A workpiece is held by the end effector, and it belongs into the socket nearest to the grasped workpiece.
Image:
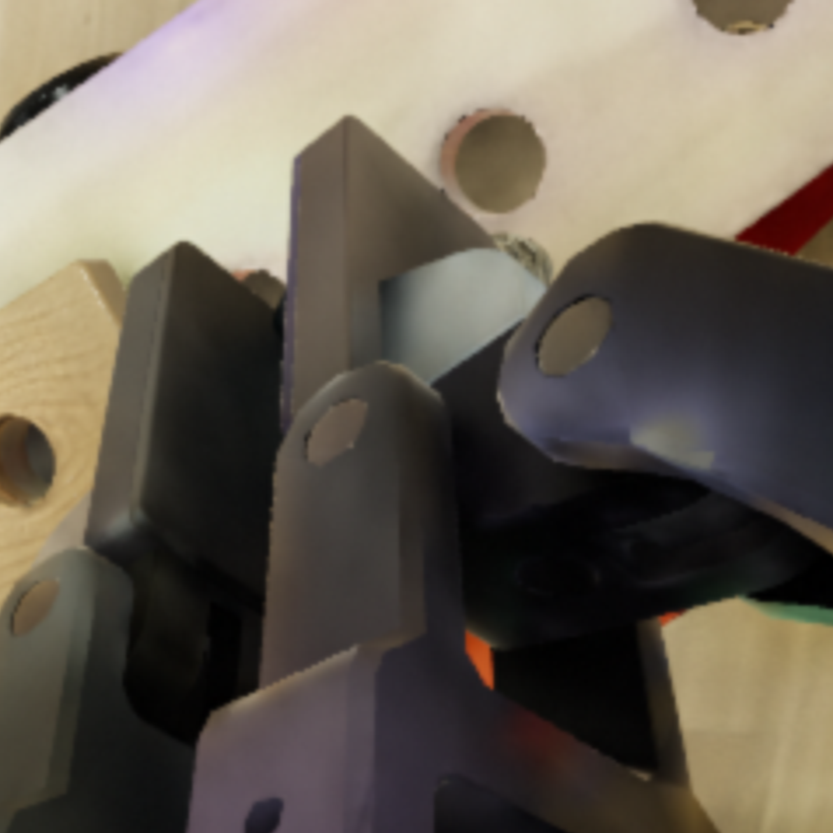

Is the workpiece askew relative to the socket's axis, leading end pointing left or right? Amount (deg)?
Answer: Unclear from this view: probably between 33° left and 26° right. I'd look again from closer, or from another side.
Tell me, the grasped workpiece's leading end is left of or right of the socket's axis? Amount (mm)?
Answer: 5 mm right
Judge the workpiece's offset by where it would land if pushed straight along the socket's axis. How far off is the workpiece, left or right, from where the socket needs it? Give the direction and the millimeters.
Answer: 5 mm right
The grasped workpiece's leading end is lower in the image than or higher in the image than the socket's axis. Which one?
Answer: lower
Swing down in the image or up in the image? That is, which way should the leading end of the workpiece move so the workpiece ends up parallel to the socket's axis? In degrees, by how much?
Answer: Can't tell exactly from this view: somewhere between 17° up and 41° down. A closer look or another angle would help.
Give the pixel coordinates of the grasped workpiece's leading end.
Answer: [523, 269]
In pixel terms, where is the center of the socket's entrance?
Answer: [491, 162]
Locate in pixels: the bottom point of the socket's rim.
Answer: [493, 215]
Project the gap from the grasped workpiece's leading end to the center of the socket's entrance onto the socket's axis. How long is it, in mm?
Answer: Unclear when looking along the axis: about 0 to 15 mm. A side view would settle it.
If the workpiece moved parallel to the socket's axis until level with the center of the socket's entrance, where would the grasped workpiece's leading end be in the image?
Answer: [530, 267]
